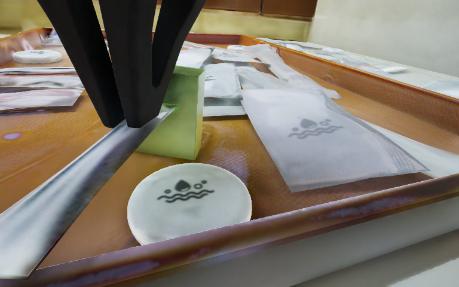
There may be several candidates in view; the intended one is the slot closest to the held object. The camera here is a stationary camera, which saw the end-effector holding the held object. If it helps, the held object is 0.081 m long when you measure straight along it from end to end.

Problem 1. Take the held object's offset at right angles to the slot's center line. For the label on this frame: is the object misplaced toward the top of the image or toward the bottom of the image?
Top

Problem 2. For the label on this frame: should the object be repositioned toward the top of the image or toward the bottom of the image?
Bottom

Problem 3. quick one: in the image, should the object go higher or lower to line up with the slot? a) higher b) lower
b
